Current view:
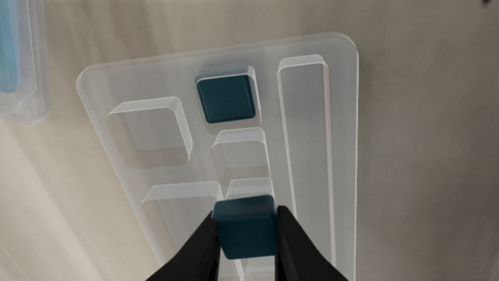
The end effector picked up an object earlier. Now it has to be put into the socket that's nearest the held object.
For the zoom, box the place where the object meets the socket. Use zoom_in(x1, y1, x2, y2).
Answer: zoom_in(170, 90, 320, 240)
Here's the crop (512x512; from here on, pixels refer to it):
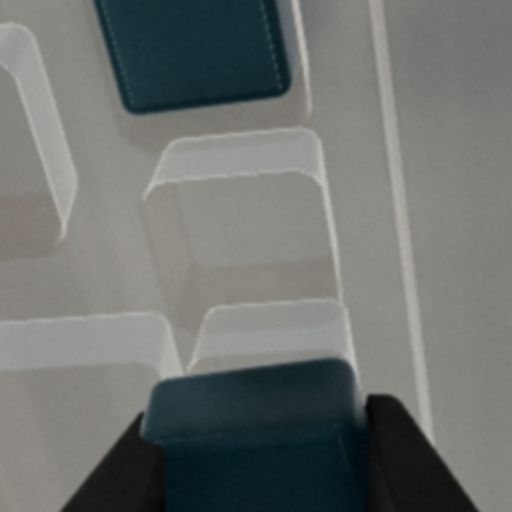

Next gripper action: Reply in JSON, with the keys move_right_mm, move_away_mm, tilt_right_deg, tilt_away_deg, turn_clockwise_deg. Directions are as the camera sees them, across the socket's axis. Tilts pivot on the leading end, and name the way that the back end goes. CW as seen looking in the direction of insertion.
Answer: {"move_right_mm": -5.7, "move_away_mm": 0.3, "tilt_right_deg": -1, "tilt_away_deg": 0, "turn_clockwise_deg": 4}

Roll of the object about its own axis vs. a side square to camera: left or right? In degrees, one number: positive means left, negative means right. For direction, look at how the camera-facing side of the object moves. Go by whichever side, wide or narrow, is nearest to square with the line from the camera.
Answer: 17

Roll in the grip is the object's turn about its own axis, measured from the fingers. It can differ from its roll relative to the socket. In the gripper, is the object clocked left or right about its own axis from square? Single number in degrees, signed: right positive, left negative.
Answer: -15
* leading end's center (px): [271, 433]
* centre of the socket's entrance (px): [243, 256]
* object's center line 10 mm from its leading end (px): [264, 511]
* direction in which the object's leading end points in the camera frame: [0.06, -0.54, 0.84]
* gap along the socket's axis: 29 mm
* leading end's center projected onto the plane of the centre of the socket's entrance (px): [289, 261]
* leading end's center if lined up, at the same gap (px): [215, 427]
